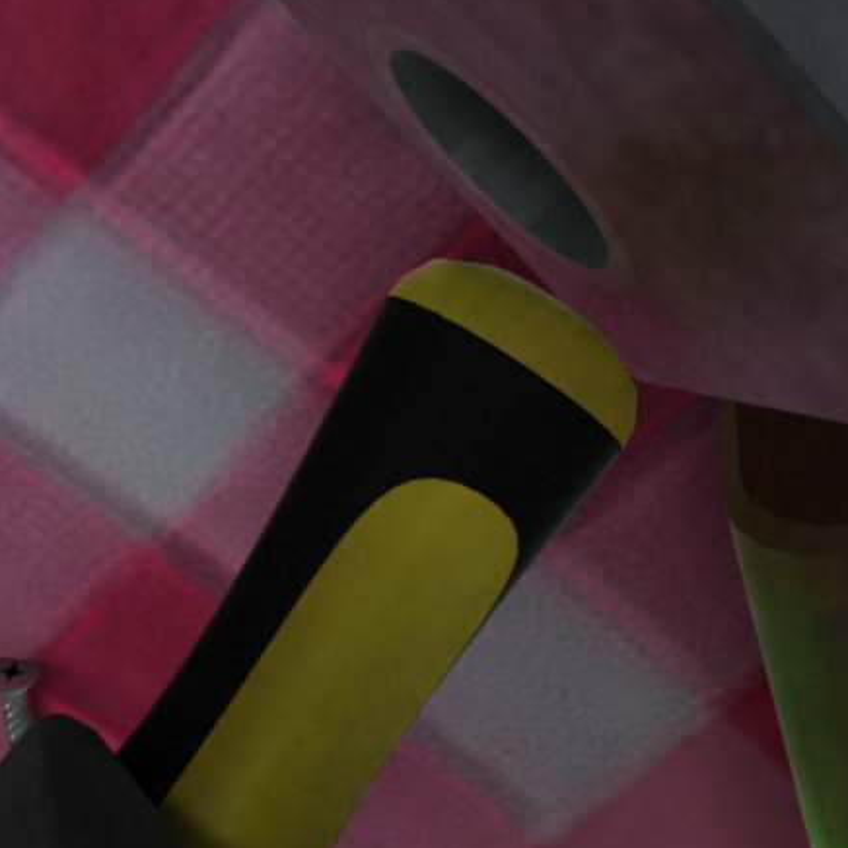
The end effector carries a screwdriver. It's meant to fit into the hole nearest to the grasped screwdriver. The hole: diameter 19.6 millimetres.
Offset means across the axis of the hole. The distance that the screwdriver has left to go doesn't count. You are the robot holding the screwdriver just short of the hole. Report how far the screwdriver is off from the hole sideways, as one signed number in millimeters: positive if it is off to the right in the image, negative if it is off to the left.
+9.0 mm
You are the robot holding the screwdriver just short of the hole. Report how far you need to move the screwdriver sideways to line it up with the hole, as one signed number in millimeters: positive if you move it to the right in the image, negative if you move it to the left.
-9.0 mm
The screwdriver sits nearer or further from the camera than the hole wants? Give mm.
Further, 2.1 mm.
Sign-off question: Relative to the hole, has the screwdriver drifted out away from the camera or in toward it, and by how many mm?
Out away from the camera, 2.1 mm
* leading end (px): (545, 309)
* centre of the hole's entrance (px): (497, 161)
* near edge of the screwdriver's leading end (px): (566, 295)
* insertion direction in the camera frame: [0.69, -0.70, 0.18]
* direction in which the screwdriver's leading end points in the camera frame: [0.54, -0.82, 0.18]
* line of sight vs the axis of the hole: 76.8 degrees
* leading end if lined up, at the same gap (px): (451, 208)
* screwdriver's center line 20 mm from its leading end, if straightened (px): (331, 530)
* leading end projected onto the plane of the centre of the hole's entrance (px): (590, 263)
